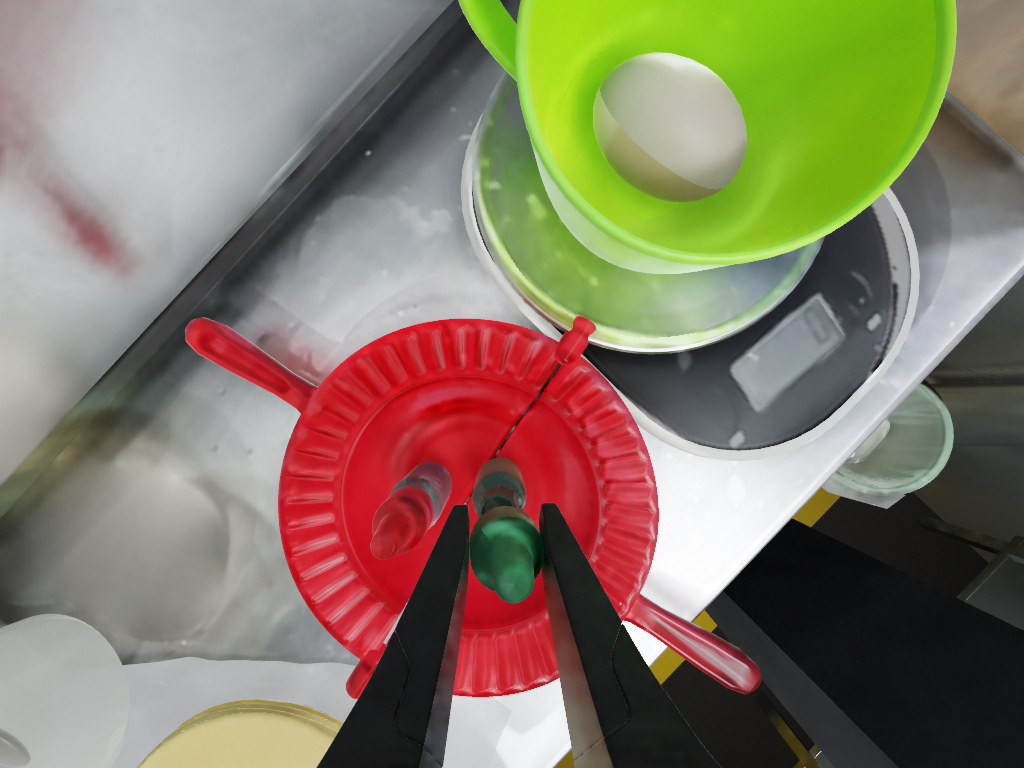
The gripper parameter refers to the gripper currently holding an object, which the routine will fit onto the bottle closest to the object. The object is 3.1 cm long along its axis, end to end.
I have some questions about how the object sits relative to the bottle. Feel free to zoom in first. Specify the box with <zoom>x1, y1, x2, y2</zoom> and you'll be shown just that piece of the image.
<zoom>370, 400, 600, 630</zoom>
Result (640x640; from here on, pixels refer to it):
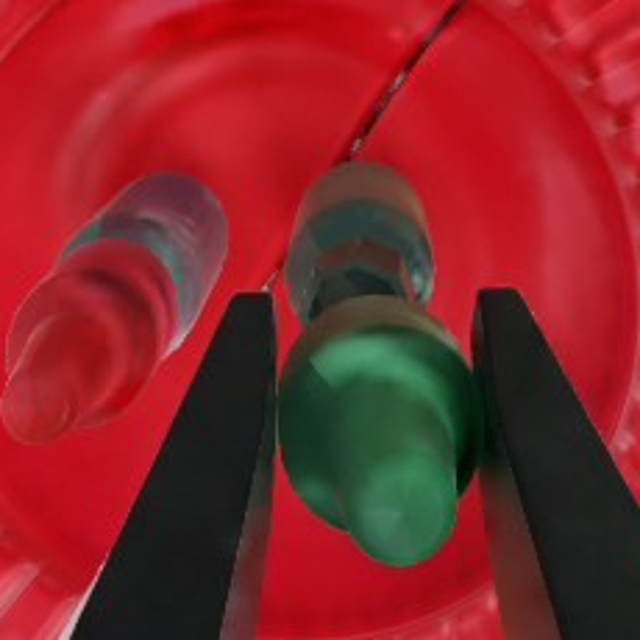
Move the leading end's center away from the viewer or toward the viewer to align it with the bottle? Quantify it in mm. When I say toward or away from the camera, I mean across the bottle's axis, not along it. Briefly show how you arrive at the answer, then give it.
Leading end at (373, 388), bottle at (355, 315)
Gap along the axis ≈ 31.2 mm
Pushed straight on, it lands at (382, 298)
Its miss has a component of 20.7 px toward the viewer
Scale that way ≈ 7.42 px/mm
Offset = 20.7 / 7.42 = 2.8 mm
So: 2.8 mm away
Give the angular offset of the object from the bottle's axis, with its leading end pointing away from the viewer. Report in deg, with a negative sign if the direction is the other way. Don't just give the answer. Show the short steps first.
Leading end at (373, 388)
30 mm back along its center line: (383, 504)
If it were straight, that would be at (357, 536)
The difference has a component of 34.8 px toward the viewer
At about 12.67 px/mm, that's 34.8 / 12.67 = 2.7 mm
Its tail end leans asin(2.7 / 30) = 5° that way, so its leading end points away from the viewer
So: 5
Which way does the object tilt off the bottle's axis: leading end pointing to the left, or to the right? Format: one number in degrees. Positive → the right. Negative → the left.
-3
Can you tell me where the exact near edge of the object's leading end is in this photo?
(386, 290)
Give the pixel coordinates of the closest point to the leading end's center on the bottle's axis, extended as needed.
(338, 410)
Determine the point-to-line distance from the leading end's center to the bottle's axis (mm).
4.3
